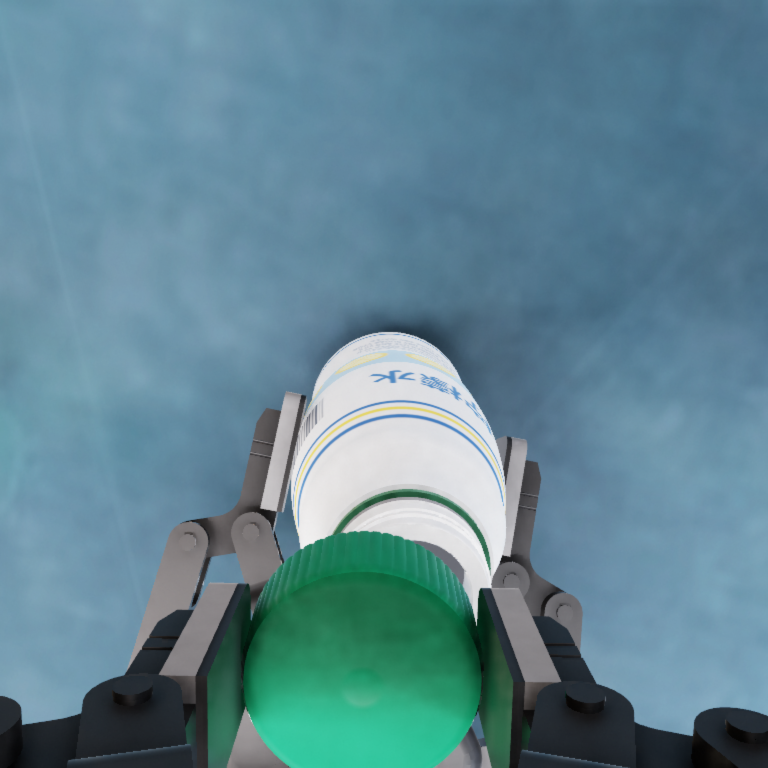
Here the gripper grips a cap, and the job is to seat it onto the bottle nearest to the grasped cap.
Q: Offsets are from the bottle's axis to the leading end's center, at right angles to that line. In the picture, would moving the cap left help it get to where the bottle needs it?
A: No

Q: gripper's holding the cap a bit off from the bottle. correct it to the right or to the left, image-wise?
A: to the right

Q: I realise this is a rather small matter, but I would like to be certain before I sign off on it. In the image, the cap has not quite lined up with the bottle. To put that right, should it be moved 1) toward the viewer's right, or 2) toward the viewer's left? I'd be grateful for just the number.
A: 1

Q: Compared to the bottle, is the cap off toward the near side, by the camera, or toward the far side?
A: Toward the near side, 2 mm.

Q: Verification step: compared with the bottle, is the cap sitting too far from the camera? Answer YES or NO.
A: NO

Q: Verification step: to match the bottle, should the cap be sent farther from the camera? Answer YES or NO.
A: YES
